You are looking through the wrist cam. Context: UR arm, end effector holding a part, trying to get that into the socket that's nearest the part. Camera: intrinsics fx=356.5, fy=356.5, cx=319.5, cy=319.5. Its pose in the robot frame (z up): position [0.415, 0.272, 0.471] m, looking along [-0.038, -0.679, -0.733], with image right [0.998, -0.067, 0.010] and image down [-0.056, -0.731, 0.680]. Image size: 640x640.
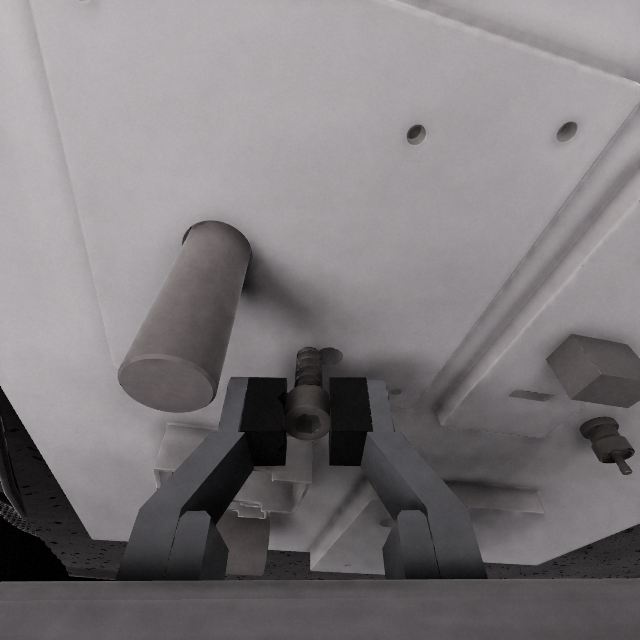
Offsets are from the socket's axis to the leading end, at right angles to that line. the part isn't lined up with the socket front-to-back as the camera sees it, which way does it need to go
back, away from the camera
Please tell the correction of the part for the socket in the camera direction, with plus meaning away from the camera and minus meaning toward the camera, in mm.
+2 mm
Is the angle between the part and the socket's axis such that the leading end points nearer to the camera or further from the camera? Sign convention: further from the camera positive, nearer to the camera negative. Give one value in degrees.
12
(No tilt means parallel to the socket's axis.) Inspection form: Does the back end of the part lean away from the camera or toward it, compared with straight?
The back end leans 12° toward the camera.
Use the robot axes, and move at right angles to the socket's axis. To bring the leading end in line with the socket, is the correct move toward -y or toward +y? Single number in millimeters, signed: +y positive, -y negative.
-3
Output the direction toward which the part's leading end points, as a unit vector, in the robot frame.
[-0.01, -0.20, -0.98]
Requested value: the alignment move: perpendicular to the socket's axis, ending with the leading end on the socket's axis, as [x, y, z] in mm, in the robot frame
[6.3, -2.7, 0.0]
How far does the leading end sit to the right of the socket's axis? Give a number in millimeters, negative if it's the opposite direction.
-6
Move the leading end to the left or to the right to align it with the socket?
Right
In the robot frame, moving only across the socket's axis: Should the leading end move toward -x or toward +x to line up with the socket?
+x
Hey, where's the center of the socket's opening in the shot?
(329, 357)
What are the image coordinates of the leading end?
(309, 356)
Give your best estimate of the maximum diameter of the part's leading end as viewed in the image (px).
25 px
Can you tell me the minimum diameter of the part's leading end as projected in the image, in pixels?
20 px
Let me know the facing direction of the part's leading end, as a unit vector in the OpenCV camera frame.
[-0.01, -0.52, 0.86]
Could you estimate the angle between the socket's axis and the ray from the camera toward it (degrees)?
49 degrees
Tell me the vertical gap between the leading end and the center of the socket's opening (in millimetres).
2 mm
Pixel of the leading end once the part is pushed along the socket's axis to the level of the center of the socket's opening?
(309, 352)
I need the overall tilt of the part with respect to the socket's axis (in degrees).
12 degrees
